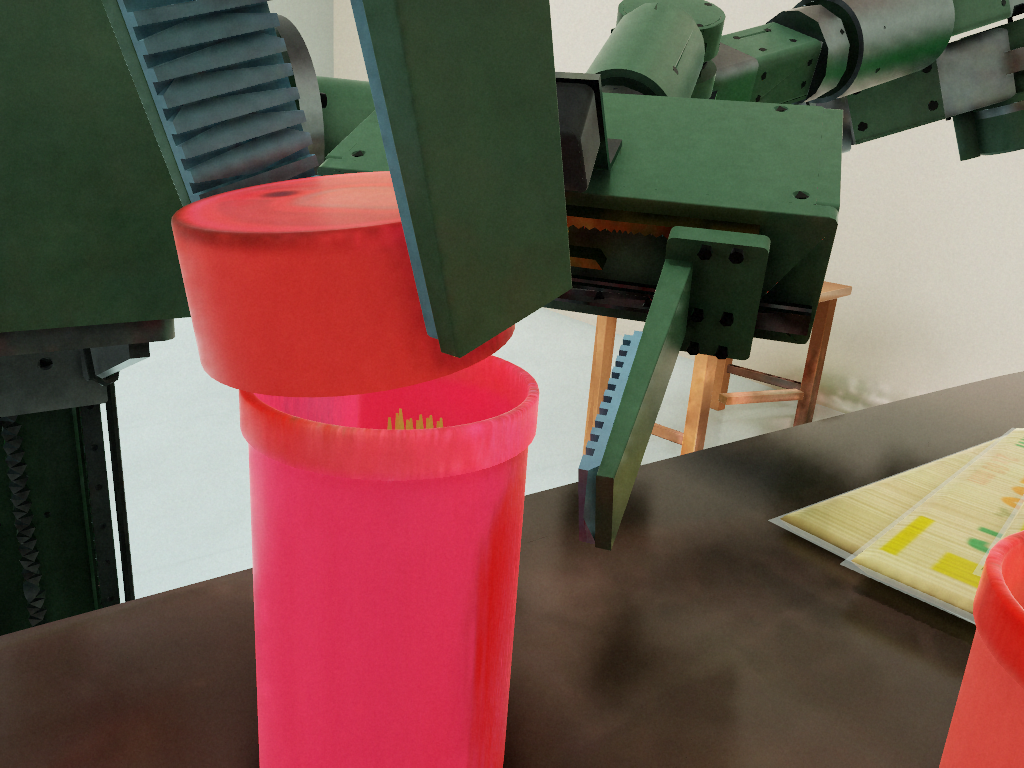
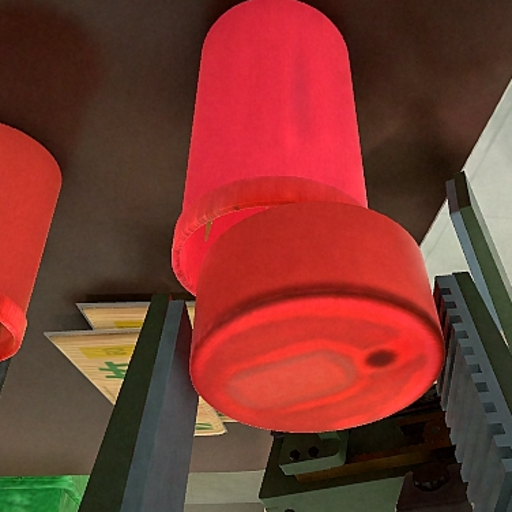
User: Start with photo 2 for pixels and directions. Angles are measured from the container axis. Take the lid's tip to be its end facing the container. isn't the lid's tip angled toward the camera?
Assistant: no
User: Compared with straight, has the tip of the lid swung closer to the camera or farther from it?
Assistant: farther
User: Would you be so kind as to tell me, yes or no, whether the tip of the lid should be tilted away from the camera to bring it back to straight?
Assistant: No
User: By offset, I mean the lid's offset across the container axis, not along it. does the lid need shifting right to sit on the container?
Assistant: no
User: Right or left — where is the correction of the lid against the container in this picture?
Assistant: Left
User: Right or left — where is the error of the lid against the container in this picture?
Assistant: Right
